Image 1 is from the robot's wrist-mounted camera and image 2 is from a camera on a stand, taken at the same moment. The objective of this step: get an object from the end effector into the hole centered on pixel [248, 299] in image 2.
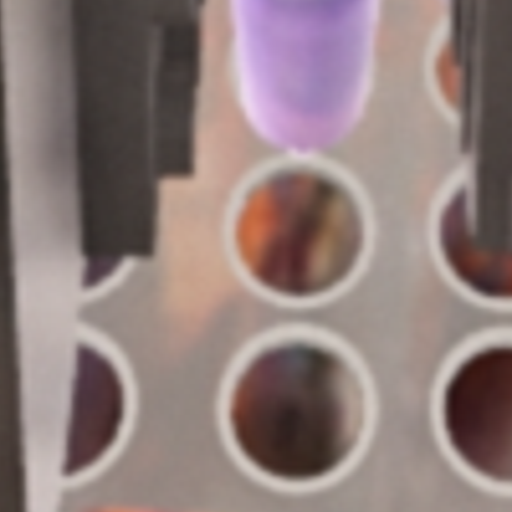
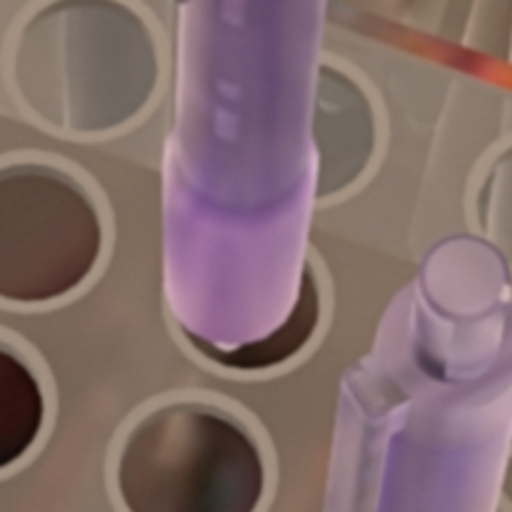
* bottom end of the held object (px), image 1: (302,151)
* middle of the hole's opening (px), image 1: (299,228)
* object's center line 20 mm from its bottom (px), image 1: (304,73)
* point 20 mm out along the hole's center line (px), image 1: (301,160)
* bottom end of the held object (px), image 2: (227,342)
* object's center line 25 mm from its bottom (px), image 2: (234,244)
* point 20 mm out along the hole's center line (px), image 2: (254,219)
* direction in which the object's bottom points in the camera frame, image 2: [-0.05, 0.25, 0.97]
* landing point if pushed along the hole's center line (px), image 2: (225,360)
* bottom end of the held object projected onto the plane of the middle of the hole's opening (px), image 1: (302,167)
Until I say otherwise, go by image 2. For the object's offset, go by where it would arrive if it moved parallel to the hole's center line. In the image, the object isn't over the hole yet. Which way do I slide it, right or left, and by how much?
Right, 1.4 mm
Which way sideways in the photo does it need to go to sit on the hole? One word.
right
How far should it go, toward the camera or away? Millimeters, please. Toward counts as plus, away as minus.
-5.3 mm
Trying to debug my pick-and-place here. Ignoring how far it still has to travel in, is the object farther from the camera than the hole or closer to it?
Closer
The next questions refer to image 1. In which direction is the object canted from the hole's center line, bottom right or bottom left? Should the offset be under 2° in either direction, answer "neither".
neither
